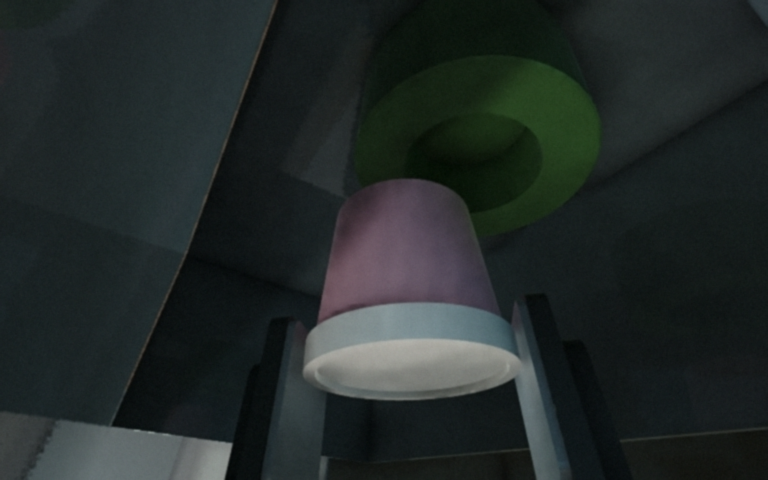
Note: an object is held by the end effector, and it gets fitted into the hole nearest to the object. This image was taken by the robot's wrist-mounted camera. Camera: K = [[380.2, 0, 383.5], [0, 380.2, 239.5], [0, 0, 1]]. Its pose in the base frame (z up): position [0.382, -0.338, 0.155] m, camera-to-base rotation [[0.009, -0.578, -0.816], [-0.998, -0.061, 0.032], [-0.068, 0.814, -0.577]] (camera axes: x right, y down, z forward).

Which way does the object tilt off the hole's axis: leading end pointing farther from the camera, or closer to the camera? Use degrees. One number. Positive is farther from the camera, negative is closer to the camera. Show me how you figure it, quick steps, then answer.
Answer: If it were straight, the object would be seen about 52° from end-on
It's seen about 53° from end-on
Its back end leans 53 - 52 = 1° farther from the camera, so its leading end points closer to the camera
Answer: -1

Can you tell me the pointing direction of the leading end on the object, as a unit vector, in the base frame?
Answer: [0.01, 0.08, -1.00]

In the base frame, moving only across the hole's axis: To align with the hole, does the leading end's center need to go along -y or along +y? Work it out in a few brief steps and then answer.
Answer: Move right ≈ 24.3 mm, along [0.14, -0.99, 0.00]
Move farther from the camera ≈ 2.6 mm, along [-0.99, -0.14, 0.00]
y: 24.3 × -0.99 + 2.6 × -0.14 = -24.4 mm
Answer: -y

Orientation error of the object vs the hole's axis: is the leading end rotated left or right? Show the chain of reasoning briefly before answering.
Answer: Leading end at (402, 224)
50 mm back along its center line: (411, 376)
If it were straight, that would be at (395, 375)
The difference has a component of 15.6 px right
At about 3.81 px/mm, that's 15.6 / 3.81 = 4.1 mm
Its back end leans asin(4.1 / 50) = 5° that way, so its leading end points left
Answer: Left

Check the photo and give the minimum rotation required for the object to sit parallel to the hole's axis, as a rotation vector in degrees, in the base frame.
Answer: [-5, 1, 0]

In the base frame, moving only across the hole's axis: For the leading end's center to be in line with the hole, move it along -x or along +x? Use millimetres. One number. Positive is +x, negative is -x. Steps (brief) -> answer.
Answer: Move right ≈ 24.3 mm, along [0.14, -0.99, 0.00]
Move farther from the camera ≈ 2.6 mm, along [-0.99, -0.14, 0.00]
x: 24.3 × 0.14 + 2.6 × -0.99 = 0.8 mm
Answer: +0.8

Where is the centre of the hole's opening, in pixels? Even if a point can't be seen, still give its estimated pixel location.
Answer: (470, 170)

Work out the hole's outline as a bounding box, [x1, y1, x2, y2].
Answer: [404, 113, 542, 213]

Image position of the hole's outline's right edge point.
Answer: (541, 167)

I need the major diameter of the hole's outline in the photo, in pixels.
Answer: 140 px

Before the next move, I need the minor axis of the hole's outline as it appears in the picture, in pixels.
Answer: 99 px

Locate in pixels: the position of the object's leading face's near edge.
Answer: (396, 178)

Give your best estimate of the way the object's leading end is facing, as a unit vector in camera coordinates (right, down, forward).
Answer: [-0.02, -0.82, 0.57]

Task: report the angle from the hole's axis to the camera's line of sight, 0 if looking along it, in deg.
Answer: 45°

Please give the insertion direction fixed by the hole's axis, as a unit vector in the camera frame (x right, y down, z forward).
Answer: [0.07, -0.81, 0.58]

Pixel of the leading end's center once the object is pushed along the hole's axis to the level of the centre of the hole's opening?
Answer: (405, 168)
